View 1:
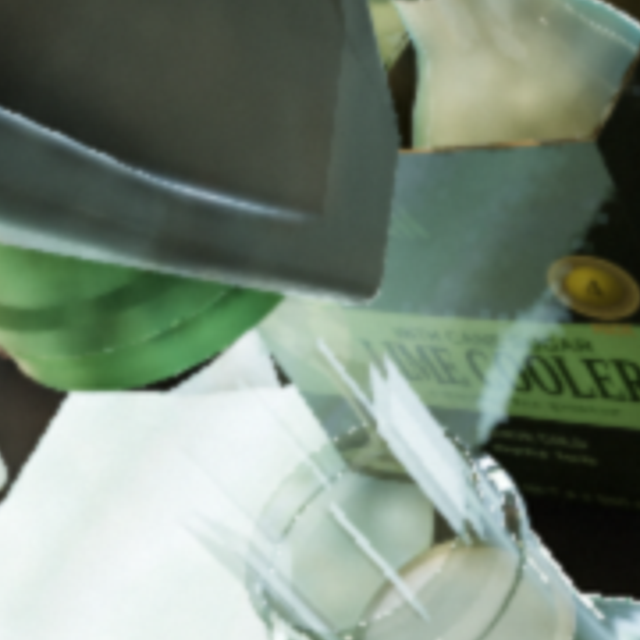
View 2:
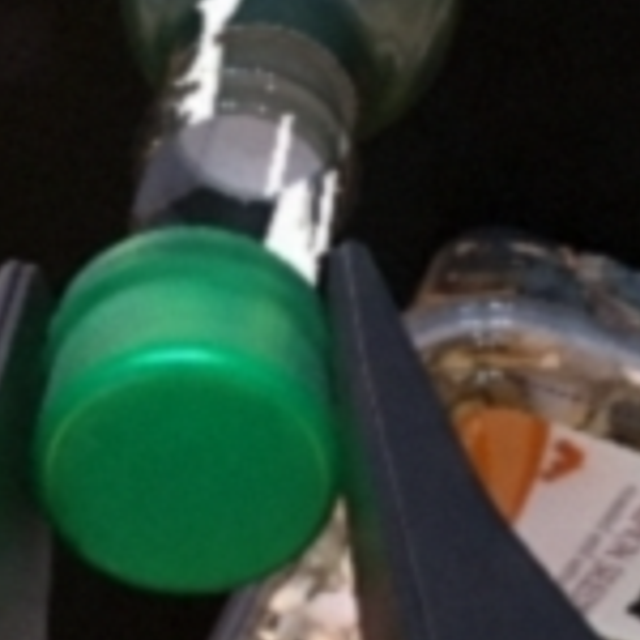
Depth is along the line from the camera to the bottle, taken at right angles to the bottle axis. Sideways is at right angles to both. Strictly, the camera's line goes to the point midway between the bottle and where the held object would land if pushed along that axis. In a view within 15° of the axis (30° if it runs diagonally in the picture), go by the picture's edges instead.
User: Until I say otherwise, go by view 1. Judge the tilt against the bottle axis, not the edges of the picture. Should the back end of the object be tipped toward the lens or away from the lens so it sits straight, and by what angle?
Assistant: Away from the lens, 4.3°

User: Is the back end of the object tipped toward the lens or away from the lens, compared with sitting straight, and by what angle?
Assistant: Toward the lens, 4.3°

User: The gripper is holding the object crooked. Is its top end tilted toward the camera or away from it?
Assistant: toward

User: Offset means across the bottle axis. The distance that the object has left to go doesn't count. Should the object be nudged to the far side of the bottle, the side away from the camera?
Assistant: No

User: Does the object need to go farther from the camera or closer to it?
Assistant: Closer to the camera, by 1.3 mm.

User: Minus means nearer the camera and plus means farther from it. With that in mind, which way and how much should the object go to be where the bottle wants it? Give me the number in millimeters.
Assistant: -1.3 mm

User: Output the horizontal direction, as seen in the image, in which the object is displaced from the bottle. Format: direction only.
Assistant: right

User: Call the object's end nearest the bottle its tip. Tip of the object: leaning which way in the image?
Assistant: Left
